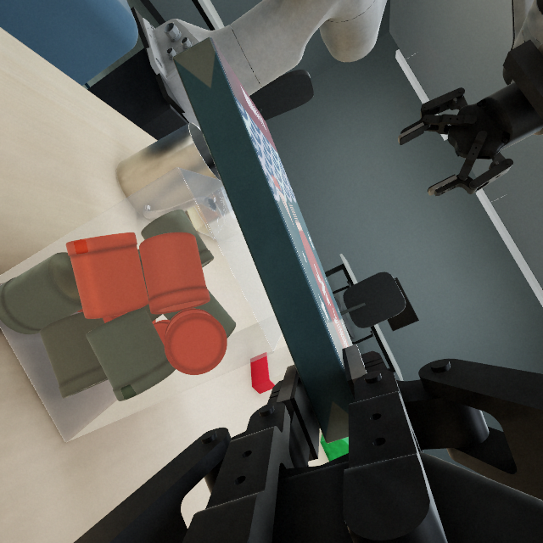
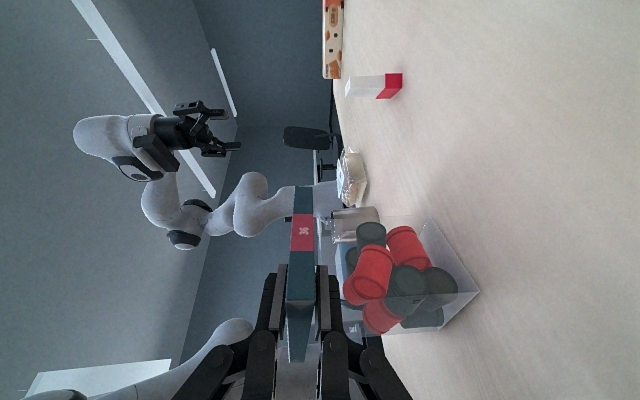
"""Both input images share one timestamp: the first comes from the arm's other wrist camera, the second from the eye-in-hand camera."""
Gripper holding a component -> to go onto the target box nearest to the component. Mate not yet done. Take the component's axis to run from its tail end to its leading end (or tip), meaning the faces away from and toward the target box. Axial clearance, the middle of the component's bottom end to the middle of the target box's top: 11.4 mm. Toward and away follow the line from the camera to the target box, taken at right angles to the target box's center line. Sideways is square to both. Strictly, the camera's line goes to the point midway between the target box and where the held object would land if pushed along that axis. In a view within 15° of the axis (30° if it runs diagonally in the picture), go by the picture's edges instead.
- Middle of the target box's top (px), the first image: [250, 251]
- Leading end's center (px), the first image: [273, 249]
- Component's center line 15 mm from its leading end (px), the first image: [302, 238]
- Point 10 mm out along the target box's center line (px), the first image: [267, 242]
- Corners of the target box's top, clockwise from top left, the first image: [176, 164], [234, 183], [296, 304], [274, 354]
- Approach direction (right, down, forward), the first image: [-0.87, 0.43, 0.23]
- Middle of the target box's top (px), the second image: [320, 279]
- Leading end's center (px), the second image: [308, 280]
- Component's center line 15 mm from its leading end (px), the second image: [292, 280]
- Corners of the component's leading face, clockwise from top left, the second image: [312, 186], [316, 299], [304, 362], [305, 273]
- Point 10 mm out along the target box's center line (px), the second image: [309, 279]
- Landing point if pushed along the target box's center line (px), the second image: [320, 279]
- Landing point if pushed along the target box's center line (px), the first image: [253, 259]

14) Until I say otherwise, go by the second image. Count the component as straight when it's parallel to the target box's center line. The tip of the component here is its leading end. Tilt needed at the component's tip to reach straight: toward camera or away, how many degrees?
Toward, 4°

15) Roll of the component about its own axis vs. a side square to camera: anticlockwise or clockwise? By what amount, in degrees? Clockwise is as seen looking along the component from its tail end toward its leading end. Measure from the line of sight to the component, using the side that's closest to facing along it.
Anticlockwise, 27°

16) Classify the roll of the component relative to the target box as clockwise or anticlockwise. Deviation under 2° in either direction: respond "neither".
neither

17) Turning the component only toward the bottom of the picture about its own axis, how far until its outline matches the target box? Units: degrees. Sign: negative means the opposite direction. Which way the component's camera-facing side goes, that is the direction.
-2

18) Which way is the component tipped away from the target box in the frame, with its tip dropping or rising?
dropping

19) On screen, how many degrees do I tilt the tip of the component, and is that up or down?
4°, up

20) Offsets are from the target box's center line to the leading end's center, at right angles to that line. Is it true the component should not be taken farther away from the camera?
No

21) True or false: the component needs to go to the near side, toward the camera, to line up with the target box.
False

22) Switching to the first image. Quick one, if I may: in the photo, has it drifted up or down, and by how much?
Down, 4.5 mm

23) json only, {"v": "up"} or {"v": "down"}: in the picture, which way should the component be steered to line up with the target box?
{"v": "up"}
